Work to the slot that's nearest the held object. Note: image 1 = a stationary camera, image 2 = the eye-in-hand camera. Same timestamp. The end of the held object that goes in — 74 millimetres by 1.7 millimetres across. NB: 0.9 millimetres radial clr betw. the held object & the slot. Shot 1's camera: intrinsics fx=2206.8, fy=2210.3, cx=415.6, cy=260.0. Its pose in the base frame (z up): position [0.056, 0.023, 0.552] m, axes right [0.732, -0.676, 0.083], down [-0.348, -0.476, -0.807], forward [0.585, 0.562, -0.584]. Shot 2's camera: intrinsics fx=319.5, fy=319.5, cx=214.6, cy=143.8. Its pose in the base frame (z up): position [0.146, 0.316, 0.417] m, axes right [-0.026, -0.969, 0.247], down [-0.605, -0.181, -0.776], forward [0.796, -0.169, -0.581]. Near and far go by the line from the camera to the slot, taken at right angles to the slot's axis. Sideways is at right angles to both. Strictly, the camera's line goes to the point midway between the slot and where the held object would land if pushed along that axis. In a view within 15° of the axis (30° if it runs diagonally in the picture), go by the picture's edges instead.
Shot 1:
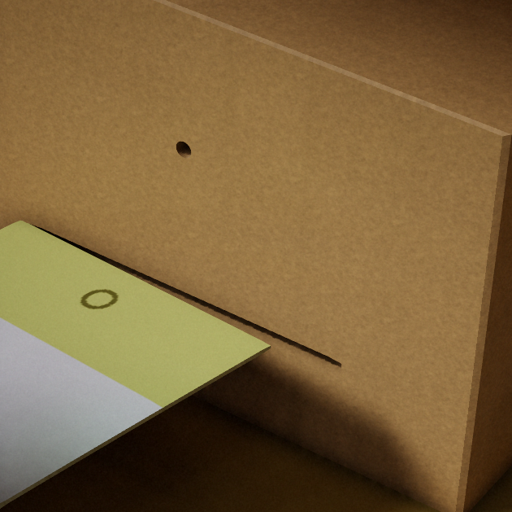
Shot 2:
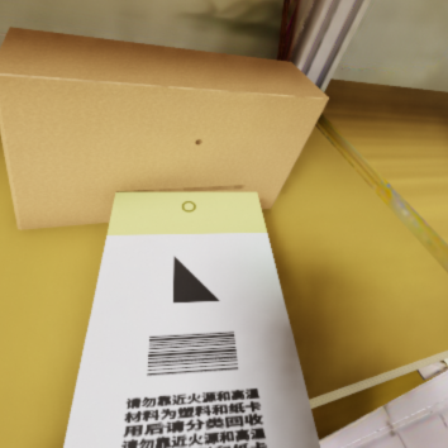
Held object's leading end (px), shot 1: (139, 280)
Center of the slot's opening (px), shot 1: (179, 297)
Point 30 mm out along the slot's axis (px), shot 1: (85, 373)
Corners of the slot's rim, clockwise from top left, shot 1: (28, 222), (341, 362), (340, 376), (28, 236)
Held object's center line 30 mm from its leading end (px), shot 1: (15, 349)
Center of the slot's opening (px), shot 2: (185, 189)
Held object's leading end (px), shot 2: (188, 192)
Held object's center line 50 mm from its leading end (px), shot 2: (190, 286)
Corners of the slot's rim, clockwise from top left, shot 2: (116, 191), (245, 184), (243, 188), (115, 196)
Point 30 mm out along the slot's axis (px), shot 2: (199, 234)
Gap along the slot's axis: 10.0 mm
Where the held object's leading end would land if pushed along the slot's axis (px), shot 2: (184, 179)
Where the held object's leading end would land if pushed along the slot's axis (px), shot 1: (170, 256)
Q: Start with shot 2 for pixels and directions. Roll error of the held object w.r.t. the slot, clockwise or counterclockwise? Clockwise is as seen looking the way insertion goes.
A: Counterclockwise
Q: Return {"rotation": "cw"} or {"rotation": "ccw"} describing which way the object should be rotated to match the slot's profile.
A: {"rotation": "cw"}
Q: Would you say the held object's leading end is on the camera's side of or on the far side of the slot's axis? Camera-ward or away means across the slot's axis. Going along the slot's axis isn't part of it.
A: Camera's side
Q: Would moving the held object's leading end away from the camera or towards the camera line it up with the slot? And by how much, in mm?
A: Away, 9.2 mm
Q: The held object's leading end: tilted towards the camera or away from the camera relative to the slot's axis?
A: Away
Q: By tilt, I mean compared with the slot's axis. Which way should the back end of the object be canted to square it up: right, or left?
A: It should be canted right.
